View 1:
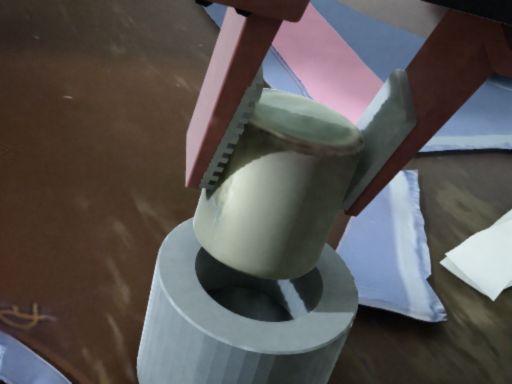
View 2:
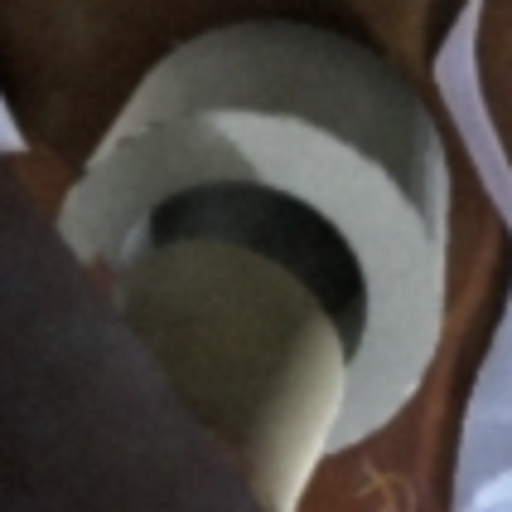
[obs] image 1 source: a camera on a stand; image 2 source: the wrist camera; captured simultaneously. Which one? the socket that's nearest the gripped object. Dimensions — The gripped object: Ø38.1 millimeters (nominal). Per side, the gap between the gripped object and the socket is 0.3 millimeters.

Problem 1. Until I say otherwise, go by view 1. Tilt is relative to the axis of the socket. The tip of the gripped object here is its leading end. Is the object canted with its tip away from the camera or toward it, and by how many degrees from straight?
Tip toward the camera, 8°
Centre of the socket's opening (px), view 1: (259, 273)
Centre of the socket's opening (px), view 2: (240, 299)
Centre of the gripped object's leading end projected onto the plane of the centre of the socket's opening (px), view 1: (248, 263)
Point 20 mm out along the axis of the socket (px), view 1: (275, 221)
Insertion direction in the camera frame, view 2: [0.23, -0.50, 0.84]
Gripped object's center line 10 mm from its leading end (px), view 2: (199, 388)
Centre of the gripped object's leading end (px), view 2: (221, 354)
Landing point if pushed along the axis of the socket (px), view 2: (230, 326)
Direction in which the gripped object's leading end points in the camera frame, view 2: [0.36, -0.48, 0.80]
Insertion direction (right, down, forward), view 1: [-0.22, 0.79, 0.57]
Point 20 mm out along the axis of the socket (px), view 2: (218, 367)
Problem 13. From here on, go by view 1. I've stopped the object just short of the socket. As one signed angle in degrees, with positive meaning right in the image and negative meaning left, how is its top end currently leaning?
3°
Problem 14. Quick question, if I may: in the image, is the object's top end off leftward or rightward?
It is off 3° rightward.
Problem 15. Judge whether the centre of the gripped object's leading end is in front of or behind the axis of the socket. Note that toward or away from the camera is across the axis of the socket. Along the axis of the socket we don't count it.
Behind
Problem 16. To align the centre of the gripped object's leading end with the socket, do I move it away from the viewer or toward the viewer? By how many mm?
3 mm toward
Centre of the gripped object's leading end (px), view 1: (255, 241)
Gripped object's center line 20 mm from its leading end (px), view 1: (275, 183)
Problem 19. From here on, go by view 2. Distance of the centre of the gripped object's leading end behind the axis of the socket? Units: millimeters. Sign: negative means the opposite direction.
5
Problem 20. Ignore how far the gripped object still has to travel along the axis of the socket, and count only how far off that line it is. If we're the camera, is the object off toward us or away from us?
away from us
